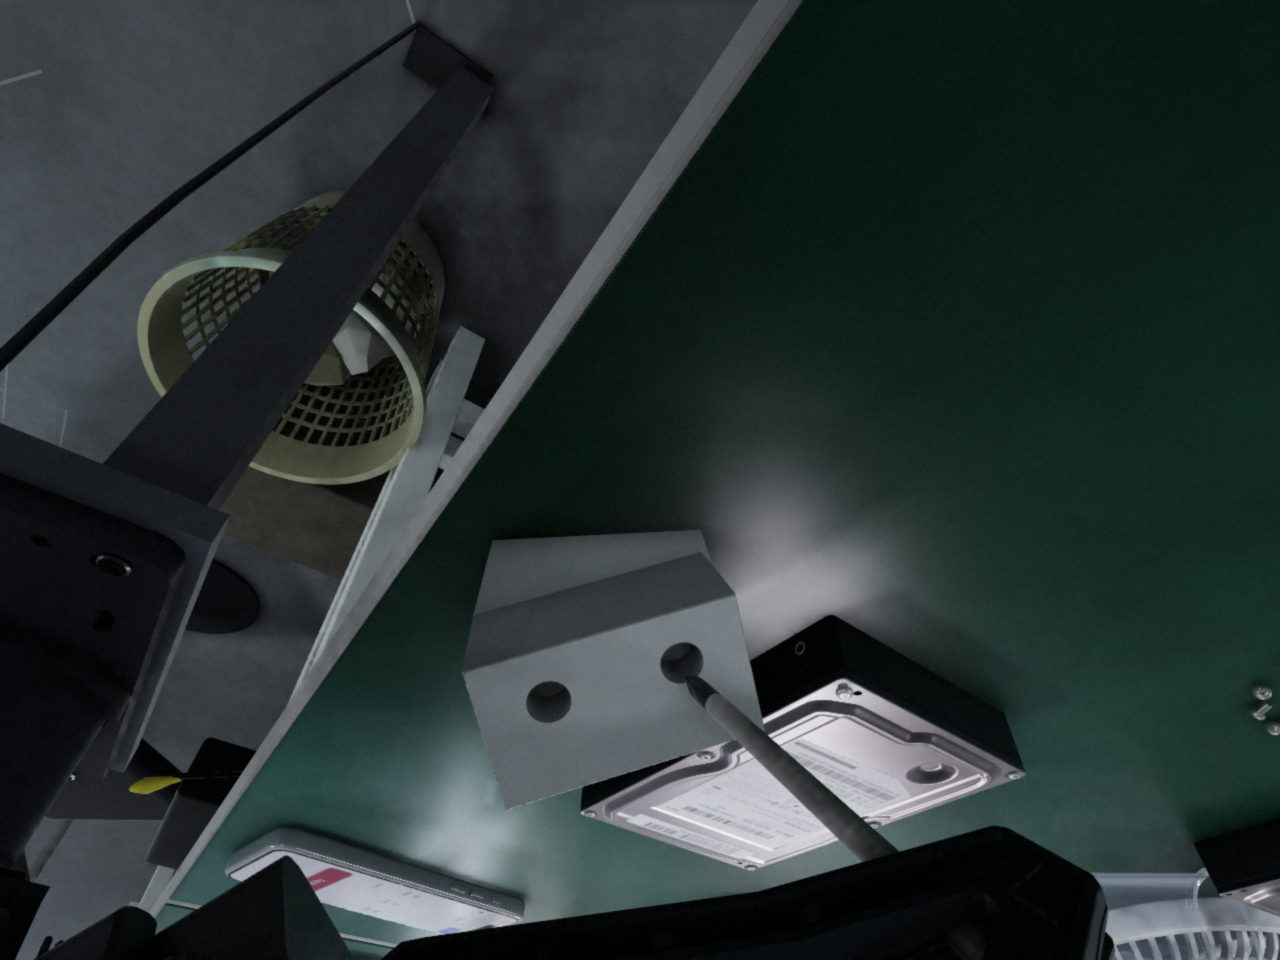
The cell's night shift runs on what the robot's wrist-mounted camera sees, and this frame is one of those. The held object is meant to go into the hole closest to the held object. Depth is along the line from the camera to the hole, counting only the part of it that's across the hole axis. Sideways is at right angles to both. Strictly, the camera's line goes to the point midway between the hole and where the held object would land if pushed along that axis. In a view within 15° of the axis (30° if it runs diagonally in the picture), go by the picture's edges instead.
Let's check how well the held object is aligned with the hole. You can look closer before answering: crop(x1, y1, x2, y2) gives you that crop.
crop(630, 610, 760, 740)
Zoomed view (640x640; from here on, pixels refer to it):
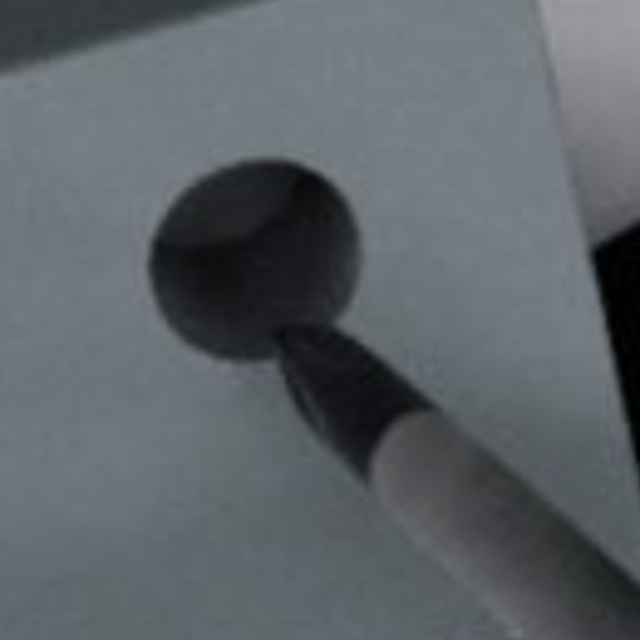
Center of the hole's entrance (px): (256, 261)
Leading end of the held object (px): (281, 336)
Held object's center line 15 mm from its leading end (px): (432, 471)
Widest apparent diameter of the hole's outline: 218 px
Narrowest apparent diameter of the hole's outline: 196 px
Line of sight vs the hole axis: 28°
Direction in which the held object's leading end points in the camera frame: [-0.37, -0.13, 0.92]
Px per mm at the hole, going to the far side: 18.4
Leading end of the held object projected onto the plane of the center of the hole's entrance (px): (252, 272)
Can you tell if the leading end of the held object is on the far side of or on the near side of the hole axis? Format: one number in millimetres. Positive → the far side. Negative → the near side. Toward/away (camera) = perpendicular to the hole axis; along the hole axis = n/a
0.4
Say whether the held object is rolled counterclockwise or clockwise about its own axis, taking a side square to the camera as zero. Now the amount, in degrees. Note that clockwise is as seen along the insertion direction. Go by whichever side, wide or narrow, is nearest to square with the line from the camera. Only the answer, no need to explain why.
31° clockwise
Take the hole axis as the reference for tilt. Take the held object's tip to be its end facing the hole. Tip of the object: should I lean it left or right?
Right.
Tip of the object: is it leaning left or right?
Left.
